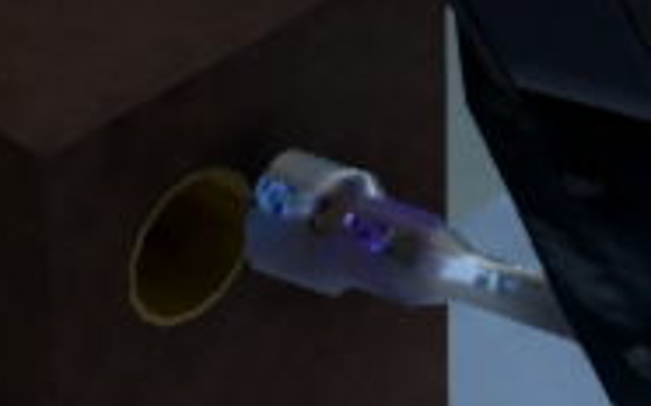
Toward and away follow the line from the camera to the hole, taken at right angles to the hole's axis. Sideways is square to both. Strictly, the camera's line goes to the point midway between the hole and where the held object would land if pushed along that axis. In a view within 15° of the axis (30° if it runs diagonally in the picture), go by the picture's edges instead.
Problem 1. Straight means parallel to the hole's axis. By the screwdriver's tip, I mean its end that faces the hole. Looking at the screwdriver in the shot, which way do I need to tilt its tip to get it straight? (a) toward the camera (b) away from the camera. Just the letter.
b
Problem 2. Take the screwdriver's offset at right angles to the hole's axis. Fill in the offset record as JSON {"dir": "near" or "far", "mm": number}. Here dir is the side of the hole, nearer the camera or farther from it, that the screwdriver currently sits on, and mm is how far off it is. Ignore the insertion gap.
{"dir": "far", "mm": 2.0}
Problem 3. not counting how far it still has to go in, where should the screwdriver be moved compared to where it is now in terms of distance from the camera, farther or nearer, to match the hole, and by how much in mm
nearer, 2.0 mm
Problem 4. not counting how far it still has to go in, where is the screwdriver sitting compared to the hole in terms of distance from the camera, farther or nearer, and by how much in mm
farther, 2.0 mm
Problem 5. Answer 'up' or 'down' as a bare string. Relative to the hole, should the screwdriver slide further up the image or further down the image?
down
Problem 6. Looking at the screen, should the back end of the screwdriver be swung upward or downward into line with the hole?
downward
